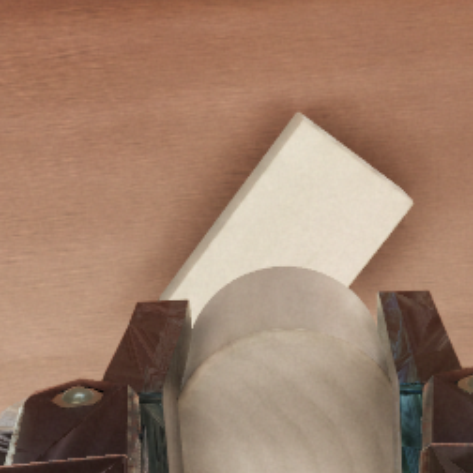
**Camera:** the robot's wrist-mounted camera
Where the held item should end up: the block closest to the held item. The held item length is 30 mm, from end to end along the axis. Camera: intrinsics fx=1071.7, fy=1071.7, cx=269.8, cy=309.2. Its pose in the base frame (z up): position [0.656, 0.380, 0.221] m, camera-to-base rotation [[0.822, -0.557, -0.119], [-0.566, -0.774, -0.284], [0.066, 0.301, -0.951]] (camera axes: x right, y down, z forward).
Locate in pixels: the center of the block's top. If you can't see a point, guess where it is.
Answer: (271, 278)

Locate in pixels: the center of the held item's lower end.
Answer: (284, 358)

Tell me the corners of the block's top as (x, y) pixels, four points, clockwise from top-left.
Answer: (303, 118), (416, 203), (241, 424), (130, 351)

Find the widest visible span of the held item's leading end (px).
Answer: 195

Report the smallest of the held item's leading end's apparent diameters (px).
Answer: 181

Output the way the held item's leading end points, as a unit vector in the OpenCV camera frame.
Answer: [0.01, -0.29, 0.96]

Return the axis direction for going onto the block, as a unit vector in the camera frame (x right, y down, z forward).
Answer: [-0.07, -0.30, 0.95]

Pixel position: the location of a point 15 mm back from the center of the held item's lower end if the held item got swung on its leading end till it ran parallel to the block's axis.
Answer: (293, 397)

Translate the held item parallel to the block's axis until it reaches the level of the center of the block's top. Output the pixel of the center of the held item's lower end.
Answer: (259, 249)

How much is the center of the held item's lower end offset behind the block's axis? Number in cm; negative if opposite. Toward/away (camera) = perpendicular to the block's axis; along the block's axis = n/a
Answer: -0.6

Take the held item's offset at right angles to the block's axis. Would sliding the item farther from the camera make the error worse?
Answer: No

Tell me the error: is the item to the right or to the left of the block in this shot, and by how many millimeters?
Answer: To the left, 1 millimeter

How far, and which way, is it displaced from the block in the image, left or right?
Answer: 1 mm left

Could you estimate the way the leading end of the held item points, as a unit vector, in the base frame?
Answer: [0.06, -0.05, -1.00]

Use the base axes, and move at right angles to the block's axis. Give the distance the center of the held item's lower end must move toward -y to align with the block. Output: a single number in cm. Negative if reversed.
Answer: 0.6

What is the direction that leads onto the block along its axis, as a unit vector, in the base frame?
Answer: [0.00, 0.00, -1.00]

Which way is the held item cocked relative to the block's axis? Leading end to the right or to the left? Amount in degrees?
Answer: 4.0 degrees right

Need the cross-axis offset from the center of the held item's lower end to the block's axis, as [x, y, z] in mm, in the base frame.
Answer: [-1.5, -6.3, 0.0]
